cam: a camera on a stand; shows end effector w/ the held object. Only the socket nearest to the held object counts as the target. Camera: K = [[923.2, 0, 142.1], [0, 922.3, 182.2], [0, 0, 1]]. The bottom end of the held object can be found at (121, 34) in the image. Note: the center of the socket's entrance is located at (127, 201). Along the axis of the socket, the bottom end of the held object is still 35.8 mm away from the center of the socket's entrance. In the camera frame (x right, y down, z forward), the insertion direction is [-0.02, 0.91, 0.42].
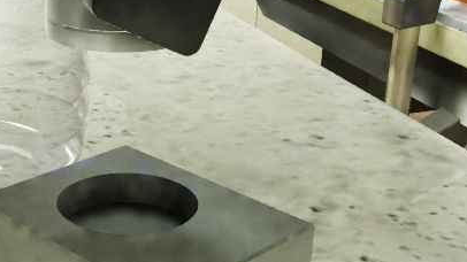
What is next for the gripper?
Shift the held object 1.7 mm right and 1.2 mm away from the camera. Then push it straight in.
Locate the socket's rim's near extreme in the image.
(127, 235)
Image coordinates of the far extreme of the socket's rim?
(127, 172)
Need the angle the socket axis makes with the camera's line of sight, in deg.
64 deg
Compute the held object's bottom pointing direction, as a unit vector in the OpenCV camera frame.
[-0.02, 0.91, 0.42]
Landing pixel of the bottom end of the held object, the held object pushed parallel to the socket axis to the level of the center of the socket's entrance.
(119, 204)
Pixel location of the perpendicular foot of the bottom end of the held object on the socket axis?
(130, 32)
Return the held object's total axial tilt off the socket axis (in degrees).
0 deg
